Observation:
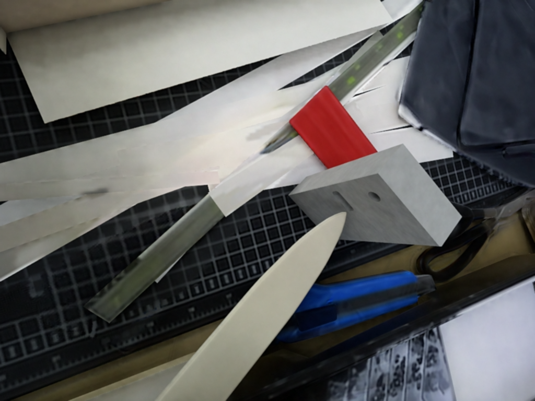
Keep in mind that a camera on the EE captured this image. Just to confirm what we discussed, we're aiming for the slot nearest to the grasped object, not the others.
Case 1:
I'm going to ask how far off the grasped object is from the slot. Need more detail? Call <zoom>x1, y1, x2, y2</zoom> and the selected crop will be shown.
<zoom>260, 170, 380, 290</zoom>
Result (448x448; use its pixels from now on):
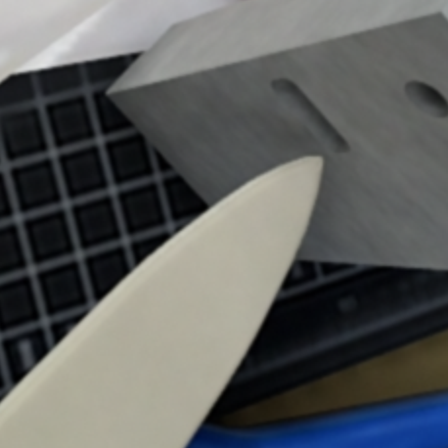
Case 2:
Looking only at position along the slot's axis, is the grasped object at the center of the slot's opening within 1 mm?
No
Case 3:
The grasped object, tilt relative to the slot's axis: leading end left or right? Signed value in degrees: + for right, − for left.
-1
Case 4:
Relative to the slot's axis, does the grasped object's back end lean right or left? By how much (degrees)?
Right, 1 degree
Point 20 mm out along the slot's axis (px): (227, 212)
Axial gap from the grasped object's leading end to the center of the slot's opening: 3 mm
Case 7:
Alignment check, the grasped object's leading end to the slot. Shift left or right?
Left
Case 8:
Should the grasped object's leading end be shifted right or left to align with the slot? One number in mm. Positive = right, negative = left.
-5
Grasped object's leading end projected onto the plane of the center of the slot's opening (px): (329, 143)
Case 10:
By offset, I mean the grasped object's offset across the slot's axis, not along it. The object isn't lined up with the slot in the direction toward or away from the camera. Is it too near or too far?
Too far
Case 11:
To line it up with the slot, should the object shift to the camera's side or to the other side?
the camera's side
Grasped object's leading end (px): (317, 157)
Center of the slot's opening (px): (310, 116)
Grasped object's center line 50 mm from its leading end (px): (107, 413)
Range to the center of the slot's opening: 18.1 cm
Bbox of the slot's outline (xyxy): [271, 78, 349, 152]
